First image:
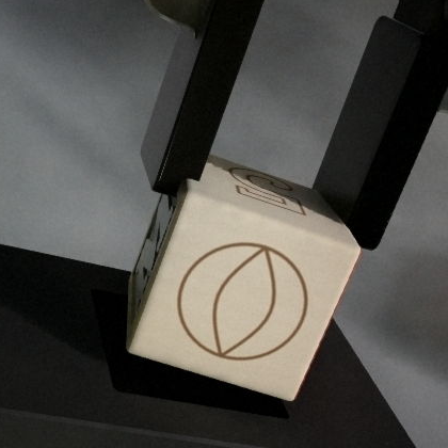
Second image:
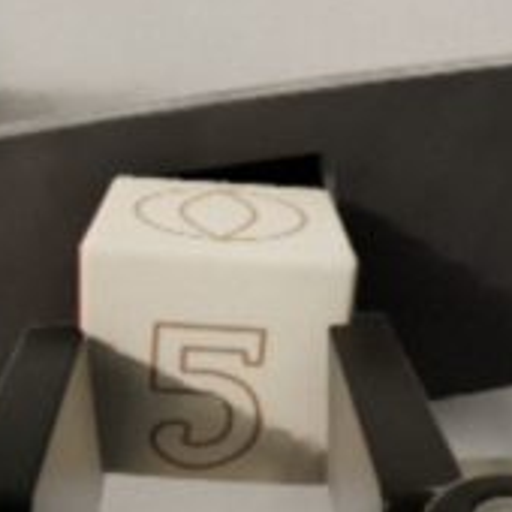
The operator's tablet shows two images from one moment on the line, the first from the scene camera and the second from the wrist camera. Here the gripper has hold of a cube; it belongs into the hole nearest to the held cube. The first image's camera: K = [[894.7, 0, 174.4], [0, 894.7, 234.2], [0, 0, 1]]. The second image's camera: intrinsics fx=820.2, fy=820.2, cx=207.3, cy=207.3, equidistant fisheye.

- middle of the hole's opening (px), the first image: [185, 350]
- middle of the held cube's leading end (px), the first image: [205, 339]
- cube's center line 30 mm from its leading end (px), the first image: [265, 192]
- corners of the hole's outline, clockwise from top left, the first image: [90, 288], [242, 318], [291, 419], [113, 390]
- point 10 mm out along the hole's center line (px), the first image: [204, 305]
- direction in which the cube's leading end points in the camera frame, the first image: [-0.34, 0.89, 0.32]
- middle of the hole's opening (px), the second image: [234, 271]
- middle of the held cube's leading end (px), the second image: [215, 279]
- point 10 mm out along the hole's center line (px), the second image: [234, 291]
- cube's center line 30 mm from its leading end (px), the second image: [210, 377]
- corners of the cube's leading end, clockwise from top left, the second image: [114, 174], [330, 188], [309, 375], [110, 362]
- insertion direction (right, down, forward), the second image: [0.02, -0.21, 0.98]
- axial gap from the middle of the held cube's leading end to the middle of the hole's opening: 3 mm
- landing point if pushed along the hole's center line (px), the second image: [216, 273]
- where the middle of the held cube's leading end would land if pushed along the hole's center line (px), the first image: [199, 353]
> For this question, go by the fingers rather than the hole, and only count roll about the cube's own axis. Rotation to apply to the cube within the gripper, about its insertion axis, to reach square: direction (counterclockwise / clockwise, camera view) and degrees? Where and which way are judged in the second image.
counterclockwise, 6°
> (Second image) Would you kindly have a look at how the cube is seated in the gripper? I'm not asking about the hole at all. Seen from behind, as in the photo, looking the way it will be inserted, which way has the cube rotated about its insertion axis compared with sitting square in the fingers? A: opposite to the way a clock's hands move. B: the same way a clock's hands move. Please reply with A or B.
B
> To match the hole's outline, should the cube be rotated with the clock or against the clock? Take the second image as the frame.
against
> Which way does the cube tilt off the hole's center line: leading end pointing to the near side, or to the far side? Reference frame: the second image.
near side
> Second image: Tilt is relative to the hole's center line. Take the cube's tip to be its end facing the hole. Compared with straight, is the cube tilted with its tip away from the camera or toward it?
It's tilted with its tip toward the camera.
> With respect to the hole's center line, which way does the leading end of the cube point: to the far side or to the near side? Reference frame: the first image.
near side
